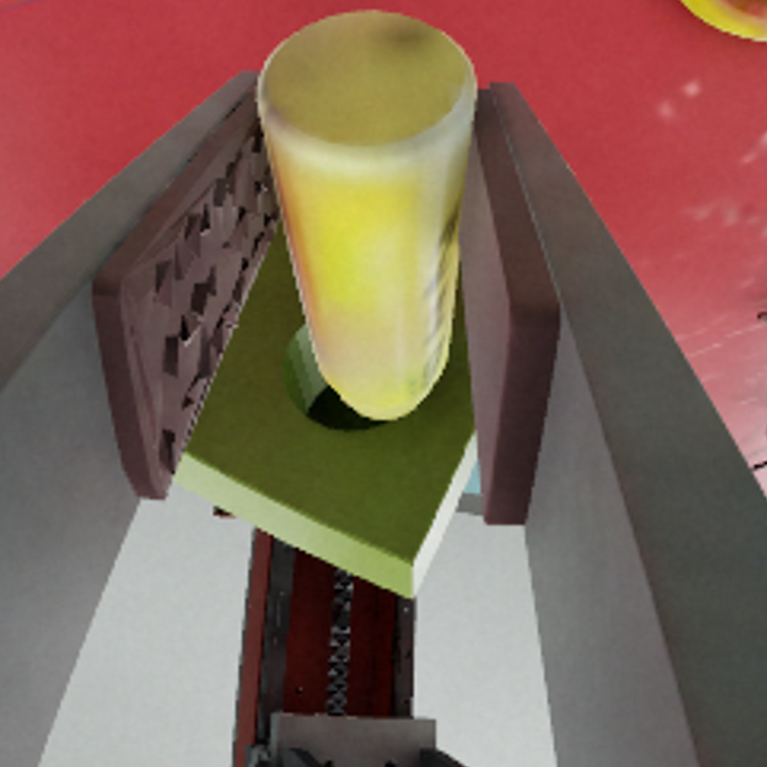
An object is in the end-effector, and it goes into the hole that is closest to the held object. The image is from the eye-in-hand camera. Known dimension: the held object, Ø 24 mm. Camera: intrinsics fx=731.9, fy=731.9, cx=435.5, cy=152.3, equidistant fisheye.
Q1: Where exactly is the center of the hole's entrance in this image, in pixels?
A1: (351, 366)

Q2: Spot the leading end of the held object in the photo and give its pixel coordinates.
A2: (383, 379)

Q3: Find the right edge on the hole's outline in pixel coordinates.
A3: (420, 358)

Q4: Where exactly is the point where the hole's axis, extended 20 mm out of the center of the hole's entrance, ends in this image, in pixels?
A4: (343, 320)

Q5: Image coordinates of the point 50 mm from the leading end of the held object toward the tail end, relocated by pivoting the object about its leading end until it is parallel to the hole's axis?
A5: (373, 238)

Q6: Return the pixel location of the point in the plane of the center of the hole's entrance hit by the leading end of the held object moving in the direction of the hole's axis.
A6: (384, 380)

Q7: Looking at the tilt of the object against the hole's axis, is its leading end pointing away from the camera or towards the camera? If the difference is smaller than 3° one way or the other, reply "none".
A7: none

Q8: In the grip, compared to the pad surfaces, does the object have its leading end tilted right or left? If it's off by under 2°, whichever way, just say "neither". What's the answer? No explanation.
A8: neither

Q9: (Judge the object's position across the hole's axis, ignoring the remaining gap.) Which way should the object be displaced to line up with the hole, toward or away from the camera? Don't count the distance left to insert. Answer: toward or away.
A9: away

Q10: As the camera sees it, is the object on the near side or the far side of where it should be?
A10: the near side
